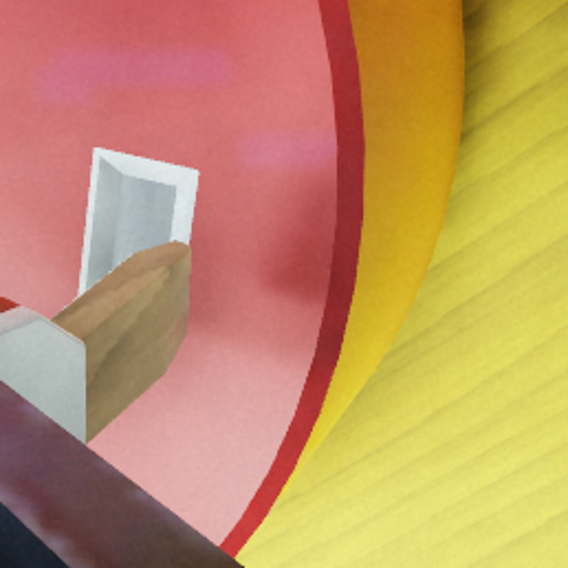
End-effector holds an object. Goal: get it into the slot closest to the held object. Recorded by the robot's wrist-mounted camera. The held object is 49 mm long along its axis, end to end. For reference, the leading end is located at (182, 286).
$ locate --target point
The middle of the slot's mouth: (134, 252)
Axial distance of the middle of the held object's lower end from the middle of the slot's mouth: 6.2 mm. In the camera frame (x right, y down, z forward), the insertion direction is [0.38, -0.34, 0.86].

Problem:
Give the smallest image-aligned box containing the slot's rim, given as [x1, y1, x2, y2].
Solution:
[89, 164, 182, 337]
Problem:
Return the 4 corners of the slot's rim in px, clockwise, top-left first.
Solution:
(106, 164), (182, 181), (162, 337), (89, 318)
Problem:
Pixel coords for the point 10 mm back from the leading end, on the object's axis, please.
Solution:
(94, 361)
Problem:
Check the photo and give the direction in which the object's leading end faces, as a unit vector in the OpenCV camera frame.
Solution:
[0.58, -0.52, 0.62]
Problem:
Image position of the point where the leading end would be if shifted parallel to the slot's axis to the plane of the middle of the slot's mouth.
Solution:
(212, 261)
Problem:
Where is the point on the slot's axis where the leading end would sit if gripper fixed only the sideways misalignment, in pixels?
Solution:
(100, 275)
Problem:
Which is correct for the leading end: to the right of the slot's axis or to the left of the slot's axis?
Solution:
right
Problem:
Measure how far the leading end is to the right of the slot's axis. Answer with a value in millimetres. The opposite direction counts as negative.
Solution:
6.0
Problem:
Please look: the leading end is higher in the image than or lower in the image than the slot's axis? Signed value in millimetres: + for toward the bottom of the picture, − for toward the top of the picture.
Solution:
0.0
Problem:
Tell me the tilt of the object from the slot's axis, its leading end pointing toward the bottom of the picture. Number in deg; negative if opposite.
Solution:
-14
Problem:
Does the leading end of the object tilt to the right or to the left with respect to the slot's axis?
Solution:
right
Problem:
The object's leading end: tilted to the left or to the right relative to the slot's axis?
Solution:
right
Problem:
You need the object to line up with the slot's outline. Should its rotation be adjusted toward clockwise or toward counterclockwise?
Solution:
It should be adjusted toward counterclockwise.
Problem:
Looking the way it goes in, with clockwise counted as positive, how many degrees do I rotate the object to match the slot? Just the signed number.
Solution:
-3
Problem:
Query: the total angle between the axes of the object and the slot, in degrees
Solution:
20°
